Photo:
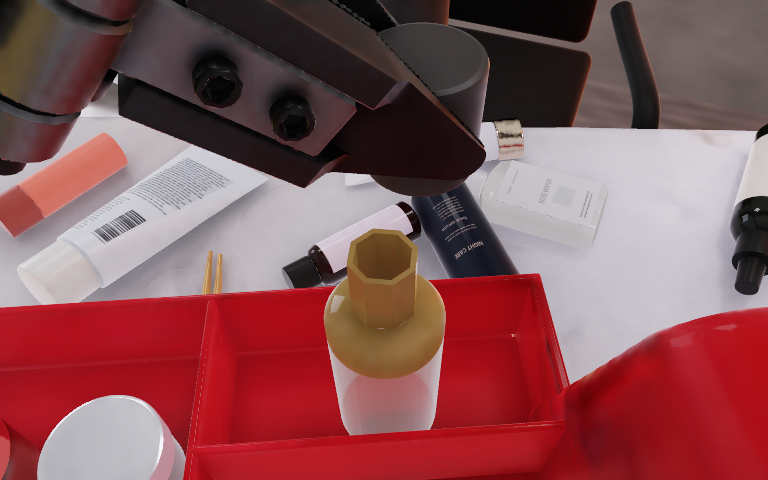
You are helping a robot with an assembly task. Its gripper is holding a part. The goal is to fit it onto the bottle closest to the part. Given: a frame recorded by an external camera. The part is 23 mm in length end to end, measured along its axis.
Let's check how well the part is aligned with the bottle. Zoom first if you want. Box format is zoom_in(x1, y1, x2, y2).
zoom_in(260, 10, 630, 380)
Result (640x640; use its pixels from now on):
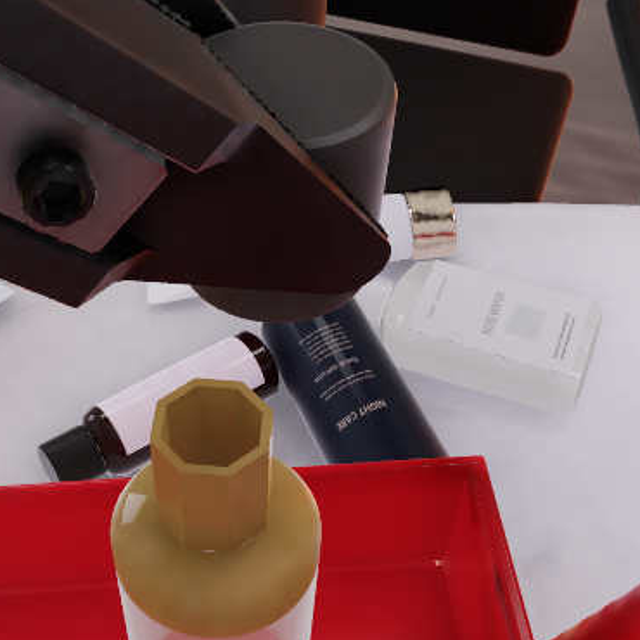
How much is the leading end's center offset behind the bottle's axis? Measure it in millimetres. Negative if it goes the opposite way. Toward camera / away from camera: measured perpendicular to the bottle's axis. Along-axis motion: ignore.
-1
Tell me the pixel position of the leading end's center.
(274, 256)
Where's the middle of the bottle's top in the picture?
(211, 424)
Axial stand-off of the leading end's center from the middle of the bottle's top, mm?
33 mm
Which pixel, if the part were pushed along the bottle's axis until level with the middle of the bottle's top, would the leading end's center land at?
(269, 431)
